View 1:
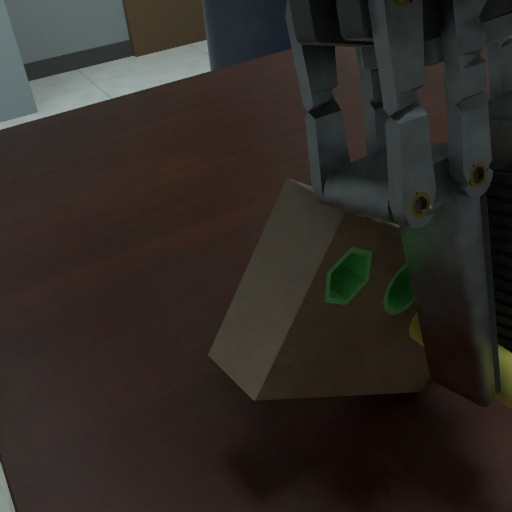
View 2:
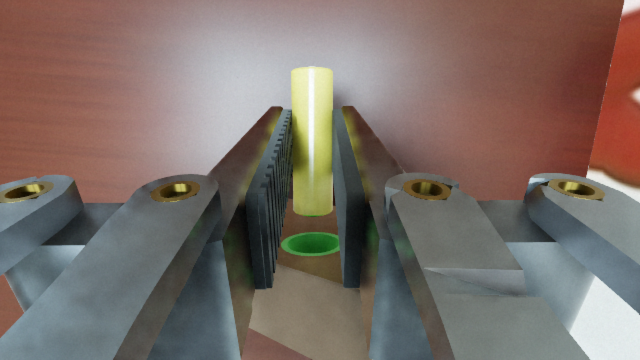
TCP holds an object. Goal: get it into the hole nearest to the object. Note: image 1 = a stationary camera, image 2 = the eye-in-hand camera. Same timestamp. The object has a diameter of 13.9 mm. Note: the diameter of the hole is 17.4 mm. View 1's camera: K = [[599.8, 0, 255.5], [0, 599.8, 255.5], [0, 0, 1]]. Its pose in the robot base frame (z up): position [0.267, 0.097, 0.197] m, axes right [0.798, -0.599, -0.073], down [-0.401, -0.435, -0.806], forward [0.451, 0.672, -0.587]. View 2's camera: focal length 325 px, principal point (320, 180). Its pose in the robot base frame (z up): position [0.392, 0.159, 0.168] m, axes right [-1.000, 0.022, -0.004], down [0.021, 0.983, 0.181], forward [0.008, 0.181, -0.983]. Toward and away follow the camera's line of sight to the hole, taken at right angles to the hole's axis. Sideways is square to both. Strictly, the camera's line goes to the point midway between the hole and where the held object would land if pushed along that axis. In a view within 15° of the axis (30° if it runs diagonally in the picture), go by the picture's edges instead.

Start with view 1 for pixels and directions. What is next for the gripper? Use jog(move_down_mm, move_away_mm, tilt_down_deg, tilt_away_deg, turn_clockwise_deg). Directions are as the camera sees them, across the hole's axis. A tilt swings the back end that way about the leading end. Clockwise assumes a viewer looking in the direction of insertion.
jog(-6.3, -6.9, -1, 0, 0)
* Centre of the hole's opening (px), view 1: (405, 287)
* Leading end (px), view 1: (419, 318)
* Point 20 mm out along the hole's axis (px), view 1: (454, 317)
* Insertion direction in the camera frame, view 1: [-0.60, -0.44, 0.67]
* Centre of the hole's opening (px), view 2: (313, 242)
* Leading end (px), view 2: (313, 215)
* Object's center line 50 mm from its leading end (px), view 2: (312, 69)
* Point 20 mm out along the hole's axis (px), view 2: (311, 184)
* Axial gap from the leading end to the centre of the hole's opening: 6.9 mm
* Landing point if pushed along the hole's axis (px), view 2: (313, 233)
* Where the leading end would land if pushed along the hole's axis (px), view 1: (403, 308)
